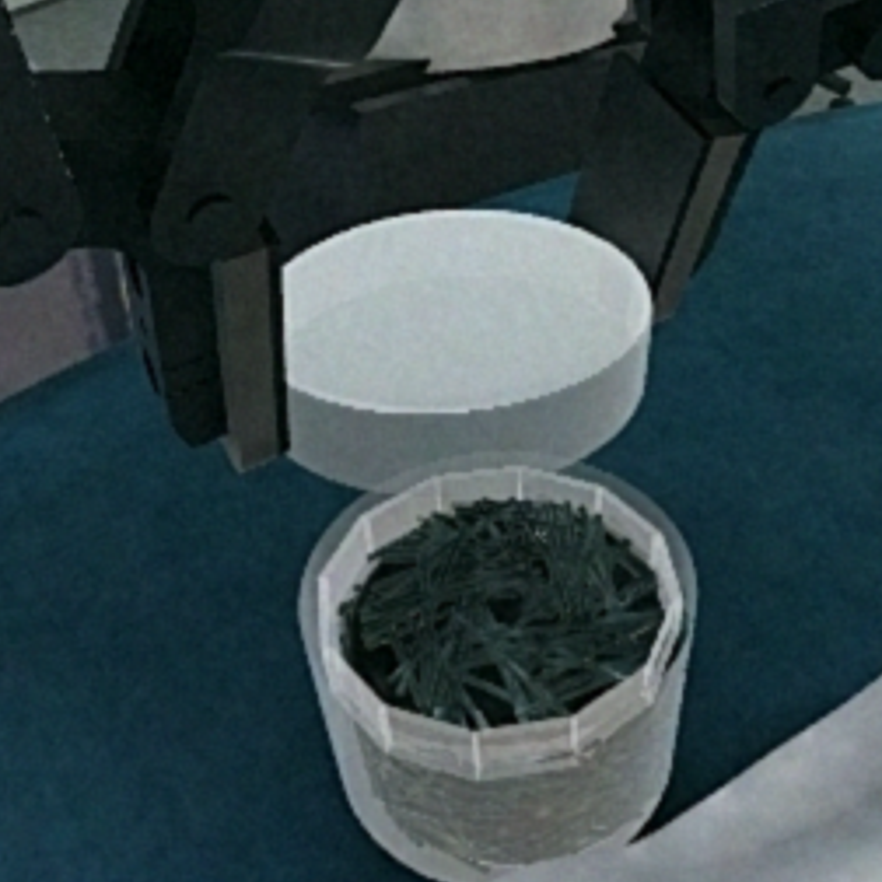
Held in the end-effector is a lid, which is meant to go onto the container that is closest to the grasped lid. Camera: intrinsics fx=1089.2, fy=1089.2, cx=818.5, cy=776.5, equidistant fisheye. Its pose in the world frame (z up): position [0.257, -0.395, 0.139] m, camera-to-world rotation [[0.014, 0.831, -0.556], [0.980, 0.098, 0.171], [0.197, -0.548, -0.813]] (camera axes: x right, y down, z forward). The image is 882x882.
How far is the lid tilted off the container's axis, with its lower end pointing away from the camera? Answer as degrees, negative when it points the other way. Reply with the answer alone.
-1.5
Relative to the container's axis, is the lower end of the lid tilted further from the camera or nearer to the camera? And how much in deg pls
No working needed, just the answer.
1.5° nearer
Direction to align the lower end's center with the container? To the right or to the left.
Right
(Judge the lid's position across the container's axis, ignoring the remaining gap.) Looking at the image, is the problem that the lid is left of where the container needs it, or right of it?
It's left of it.
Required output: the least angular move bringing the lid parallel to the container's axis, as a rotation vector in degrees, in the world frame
[0, 1, 0]
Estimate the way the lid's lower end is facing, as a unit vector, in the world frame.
[0.03, 0.00, -1.00]
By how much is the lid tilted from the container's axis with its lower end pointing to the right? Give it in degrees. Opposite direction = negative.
-0.2
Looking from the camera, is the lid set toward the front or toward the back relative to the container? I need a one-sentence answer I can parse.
It is set toward the back.
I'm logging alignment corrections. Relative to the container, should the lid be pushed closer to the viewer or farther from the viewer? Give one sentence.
It should be pushed closer to the viewer.
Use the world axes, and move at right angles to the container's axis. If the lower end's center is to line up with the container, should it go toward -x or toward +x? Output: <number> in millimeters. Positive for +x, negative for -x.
28.2
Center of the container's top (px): (497, 587)
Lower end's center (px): (451, 369)
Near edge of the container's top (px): (510, 738)
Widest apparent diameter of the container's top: 364 px
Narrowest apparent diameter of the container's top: 270 px
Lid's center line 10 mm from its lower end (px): (449, 308)
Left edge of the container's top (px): (315, 603)
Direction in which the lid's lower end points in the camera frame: [-0.19, 0.57, 0.80]
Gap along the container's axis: 12.8 mm
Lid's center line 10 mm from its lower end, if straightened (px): (449, 309)
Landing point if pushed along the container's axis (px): (453, 440)
